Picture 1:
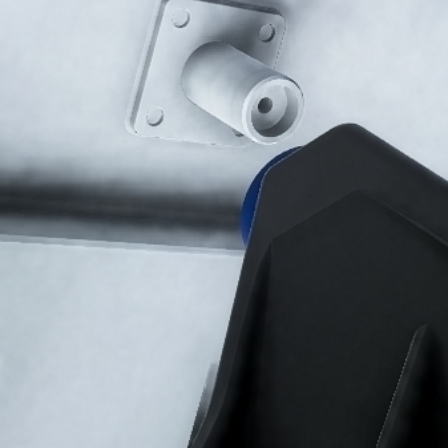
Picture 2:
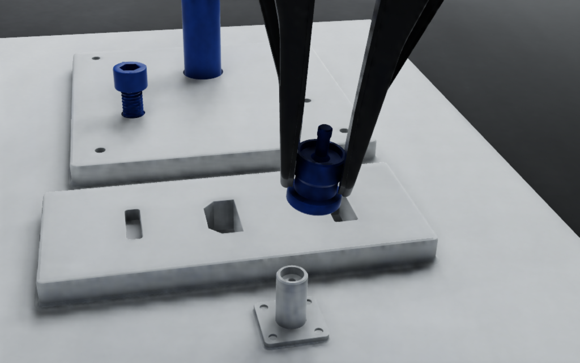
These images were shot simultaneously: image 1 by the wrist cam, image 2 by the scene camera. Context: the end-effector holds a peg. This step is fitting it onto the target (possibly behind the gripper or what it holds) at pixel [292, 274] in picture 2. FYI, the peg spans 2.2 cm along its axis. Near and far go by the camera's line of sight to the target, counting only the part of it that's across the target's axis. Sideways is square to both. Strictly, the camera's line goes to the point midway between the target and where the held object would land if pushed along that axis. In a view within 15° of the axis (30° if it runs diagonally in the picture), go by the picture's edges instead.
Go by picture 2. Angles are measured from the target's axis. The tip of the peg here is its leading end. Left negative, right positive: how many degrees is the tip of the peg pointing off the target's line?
-6°
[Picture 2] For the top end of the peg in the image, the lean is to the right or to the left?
right
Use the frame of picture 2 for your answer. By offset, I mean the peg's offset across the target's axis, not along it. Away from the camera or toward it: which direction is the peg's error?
Away from the camera.
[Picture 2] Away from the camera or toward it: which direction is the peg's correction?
Toward the camera.
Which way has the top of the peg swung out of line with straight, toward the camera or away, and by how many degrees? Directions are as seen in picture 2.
Toward the camera, 3°
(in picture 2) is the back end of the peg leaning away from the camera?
no
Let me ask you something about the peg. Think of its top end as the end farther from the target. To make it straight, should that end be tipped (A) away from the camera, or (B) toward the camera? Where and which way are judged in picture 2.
A
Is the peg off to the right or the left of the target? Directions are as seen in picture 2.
It's off to the right.
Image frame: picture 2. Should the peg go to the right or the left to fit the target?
It should go to the left.
